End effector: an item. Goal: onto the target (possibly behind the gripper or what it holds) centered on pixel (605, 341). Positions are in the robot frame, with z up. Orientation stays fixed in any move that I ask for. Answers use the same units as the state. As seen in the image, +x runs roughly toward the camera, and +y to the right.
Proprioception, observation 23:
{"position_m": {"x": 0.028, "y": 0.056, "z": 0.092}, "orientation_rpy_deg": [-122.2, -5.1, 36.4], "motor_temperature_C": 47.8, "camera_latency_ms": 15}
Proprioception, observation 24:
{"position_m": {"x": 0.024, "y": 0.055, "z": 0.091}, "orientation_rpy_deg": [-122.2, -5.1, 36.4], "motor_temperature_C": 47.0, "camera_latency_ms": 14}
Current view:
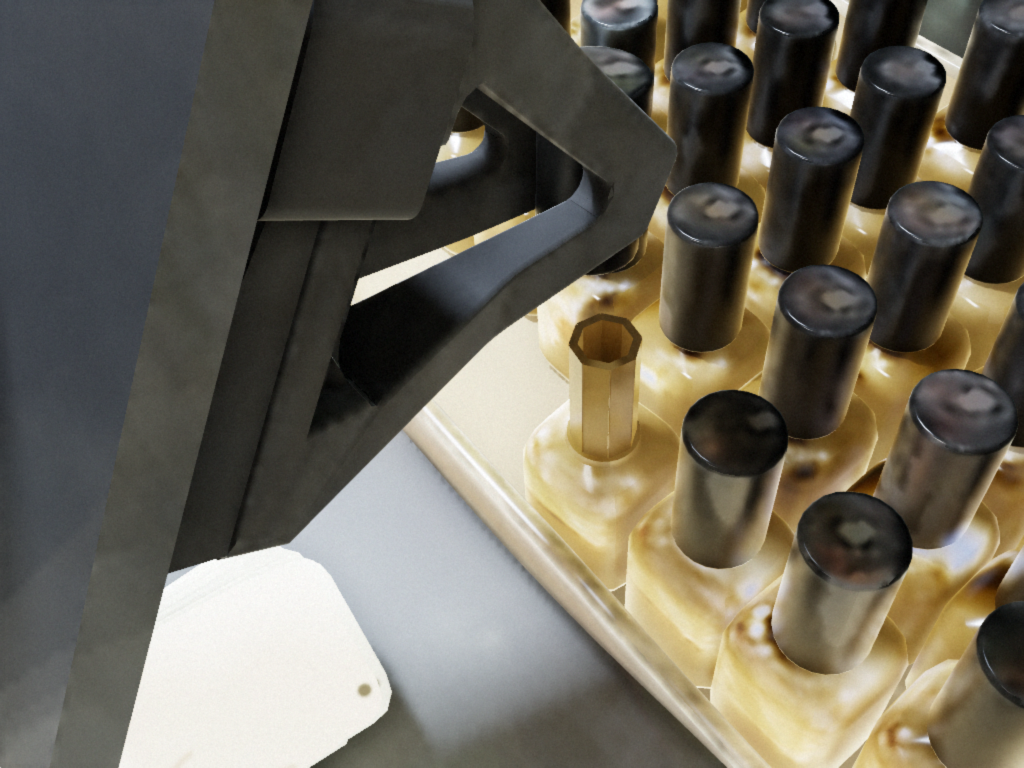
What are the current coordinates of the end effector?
{"x": 0.024, "y": 0.055, "z": 0.091}
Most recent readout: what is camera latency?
14 ms
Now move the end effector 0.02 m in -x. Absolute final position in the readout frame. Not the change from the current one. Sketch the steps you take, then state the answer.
Now at {"x": 0.024, "y": 0.055, "z": 0.091}
Move by {"x": -0.020, "y": 0.000, "z": 0.000}
x: 0.024 - 0.020 = 0.004
y: 0.055 + 0.000 = 0.055
z: 0.091 + 0.000 = 0.091
Answer: {"x": 0.004, "y": 0.055, "z": 0.091}
